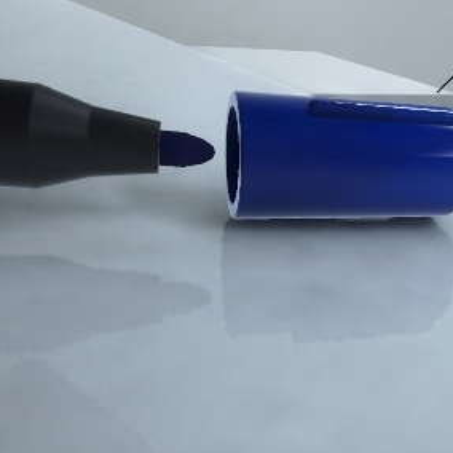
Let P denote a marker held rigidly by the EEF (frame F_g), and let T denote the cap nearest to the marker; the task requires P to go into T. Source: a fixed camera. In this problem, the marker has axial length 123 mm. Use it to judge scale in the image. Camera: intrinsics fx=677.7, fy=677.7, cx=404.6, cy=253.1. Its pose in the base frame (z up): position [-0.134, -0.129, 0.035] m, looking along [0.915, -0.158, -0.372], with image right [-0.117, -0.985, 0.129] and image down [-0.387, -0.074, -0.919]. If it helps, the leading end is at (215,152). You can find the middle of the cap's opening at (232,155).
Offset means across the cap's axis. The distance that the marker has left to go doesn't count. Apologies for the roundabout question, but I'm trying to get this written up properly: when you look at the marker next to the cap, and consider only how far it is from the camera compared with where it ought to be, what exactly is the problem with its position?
It's too close to the camera
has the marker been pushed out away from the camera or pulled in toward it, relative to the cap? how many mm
pulled in toward the camera, 3.8 mm
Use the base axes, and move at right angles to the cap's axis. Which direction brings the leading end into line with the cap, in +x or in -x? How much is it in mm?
+x, 3.4 mm
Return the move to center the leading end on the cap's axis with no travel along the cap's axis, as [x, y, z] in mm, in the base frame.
[3.4, 0.8, -1.3]
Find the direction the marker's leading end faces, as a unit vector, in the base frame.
[0.16, -0.99, -0.04]
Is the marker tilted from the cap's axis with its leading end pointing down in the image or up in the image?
down
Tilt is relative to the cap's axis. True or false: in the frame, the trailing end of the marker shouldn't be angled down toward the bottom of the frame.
False
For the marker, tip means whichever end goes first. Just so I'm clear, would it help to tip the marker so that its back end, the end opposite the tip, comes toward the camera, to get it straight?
Yes
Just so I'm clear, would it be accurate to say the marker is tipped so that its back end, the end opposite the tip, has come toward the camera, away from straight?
No
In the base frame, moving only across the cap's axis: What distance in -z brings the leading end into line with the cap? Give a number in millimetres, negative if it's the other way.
1.3
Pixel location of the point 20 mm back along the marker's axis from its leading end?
(48,137)
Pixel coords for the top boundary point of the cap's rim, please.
(232,105)
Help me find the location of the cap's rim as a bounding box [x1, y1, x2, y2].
[226, 105, 239, 204]
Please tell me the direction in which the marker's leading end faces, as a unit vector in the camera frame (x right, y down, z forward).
[0.95, 0.05, 0.31]
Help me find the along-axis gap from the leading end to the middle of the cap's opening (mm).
2.7 mm
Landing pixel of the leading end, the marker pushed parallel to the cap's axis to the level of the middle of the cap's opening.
(236,153)
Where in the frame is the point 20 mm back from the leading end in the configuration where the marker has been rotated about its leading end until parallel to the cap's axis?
(46,146)
